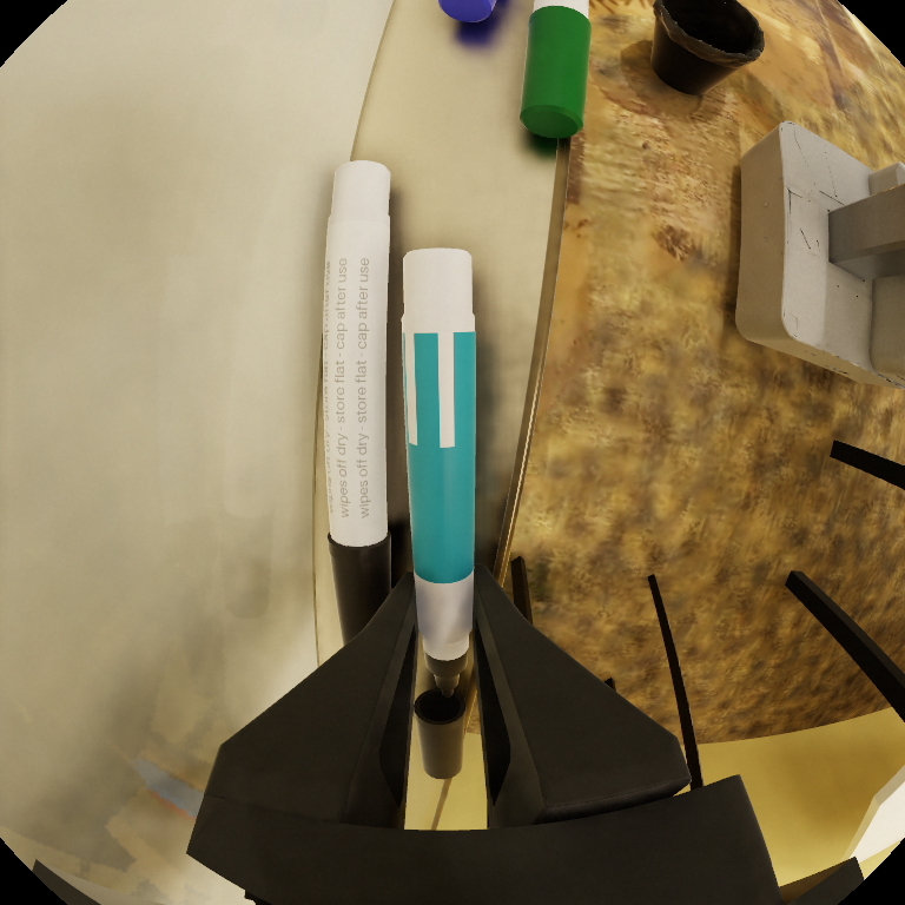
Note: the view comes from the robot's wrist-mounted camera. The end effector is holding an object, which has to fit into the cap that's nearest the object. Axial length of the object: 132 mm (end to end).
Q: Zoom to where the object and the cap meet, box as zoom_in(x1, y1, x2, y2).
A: zoom_in(370, 600, 510, 740)
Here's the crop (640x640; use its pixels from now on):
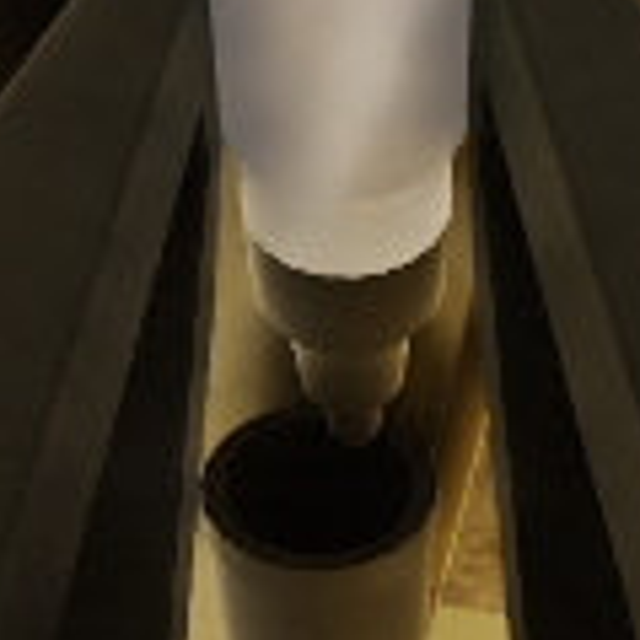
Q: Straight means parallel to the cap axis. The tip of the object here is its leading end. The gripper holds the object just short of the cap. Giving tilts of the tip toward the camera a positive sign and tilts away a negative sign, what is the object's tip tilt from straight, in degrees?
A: -6°
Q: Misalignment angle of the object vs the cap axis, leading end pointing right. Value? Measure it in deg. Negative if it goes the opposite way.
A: 0
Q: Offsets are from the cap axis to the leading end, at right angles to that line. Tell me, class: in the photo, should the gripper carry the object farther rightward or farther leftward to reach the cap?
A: It should carry it farther leftward.
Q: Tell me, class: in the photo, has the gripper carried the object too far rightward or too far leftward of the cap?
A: It has carried it too far rightward.
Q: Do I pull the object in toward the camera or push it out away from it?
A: Pull it in toward the camera, 2.1 mm.
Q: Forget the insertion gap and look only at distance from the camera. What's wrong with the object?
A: Too far from the camera.
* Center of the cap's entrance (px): x=318, y=483
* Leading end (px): x=354, y=439
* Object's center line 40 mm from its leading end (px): x=342, y=58
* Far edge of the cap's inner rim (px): x=316, y=417
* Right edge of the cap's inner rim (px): x=414, y=480
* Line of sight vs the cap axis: 41°
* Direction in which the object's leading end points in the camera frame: [0.01, 0.94, 0.33]
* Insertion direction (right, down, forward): [0.01, 0.97, 0.23]
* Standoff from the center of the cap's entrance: 2.8 mm
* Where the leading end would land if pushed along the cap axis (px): x=354, y=463
